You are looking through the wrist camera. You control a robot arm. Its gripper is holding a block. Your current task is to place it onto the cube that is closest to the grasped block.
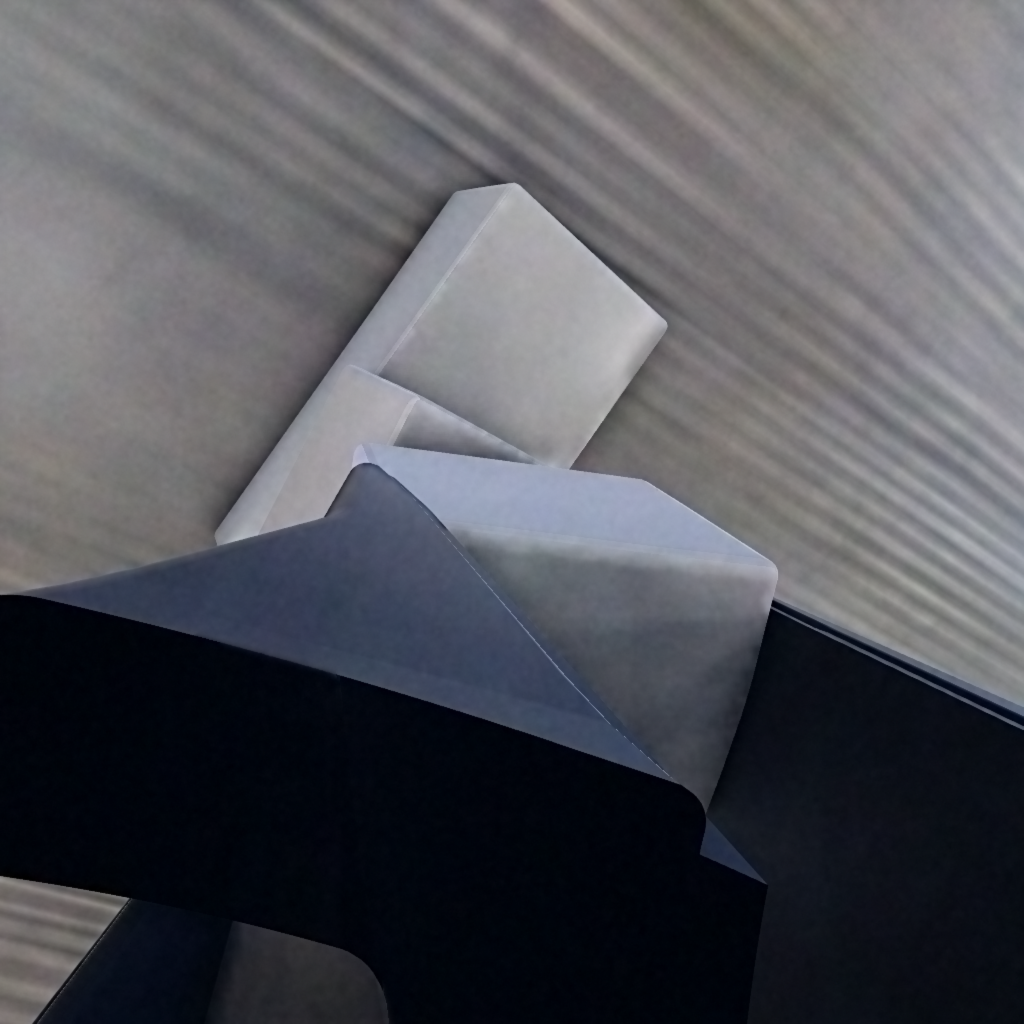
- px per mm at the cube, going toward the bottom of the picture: 9.3
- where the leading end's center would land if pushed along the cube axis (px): [468, 593]

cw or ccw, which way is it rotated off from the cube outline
ccw

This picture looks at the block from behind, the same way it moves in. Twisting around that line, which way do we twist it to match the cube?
Clockwise.

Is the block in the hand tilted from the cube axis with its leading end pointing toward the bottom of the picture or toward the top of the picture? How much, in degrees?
down, 2°

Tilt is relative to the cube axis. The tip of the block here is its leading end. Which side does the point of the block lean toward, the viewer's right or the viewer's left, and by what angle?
The viewer's right, 10°

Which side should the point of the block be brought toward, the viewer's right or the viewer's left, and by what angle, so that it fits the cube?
The viewer's left, 10°
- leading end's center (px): [482, 606]
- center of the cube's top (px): [471, 589]
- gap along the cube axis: 0.39 cm
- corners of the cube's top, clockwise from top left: [418, 394], [648, 519], [518, 758], [273, 668]
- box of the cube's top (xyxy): [273, 394, 648, 758]

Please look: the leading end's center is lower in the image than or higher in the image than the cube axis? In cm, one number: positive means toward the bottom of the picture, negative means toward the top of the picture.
0.04

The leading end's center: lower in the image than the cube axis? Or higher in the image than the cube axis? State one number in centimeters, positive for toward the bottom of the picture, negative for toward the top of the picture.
0.04
